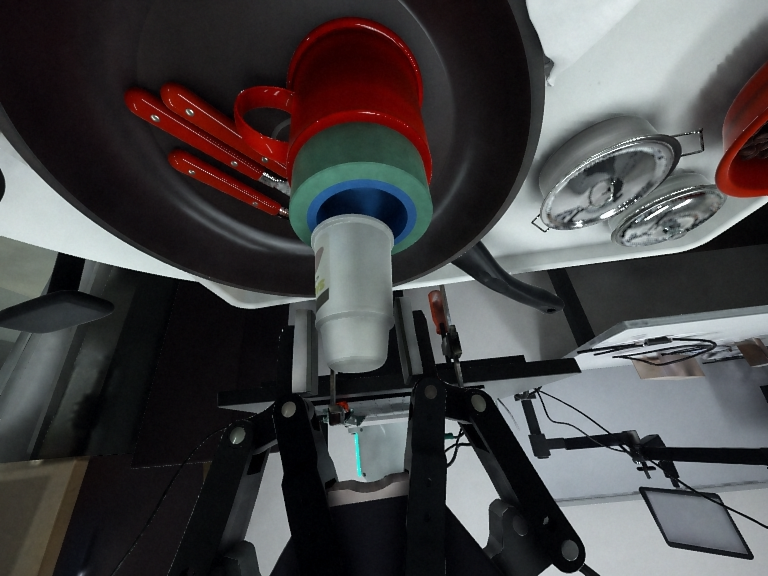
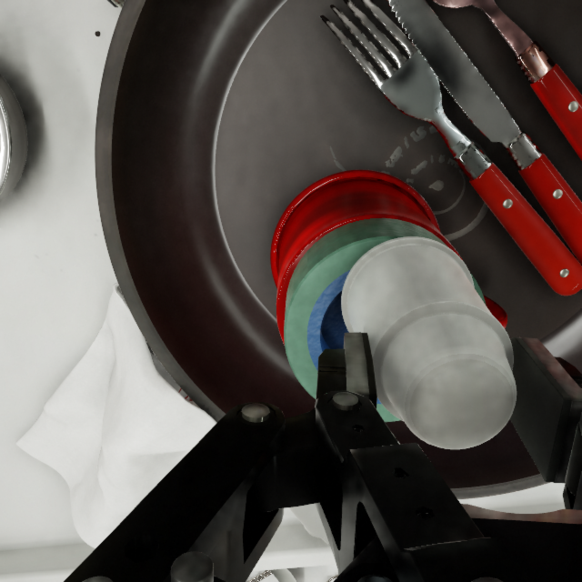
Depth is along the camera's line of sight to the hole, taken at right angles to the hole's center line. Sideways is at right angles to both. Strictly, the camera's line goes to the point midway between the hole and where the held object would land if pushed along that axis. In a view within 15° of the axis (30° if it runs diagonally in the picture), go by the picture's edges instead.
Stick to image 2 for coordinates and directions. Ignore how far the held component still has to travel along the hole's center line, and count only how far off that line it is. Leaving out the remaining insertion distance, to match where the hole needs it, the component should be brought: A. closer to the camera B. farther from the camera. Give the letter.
B

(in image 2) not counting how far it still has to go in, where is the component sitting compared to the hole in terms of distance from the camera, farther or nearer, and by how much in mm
nearer, 11 mm

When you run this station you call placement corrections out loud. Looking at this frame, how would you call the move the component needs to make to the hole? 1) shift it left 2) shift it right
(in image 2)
1

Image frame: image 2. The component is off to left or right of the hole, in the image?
Right
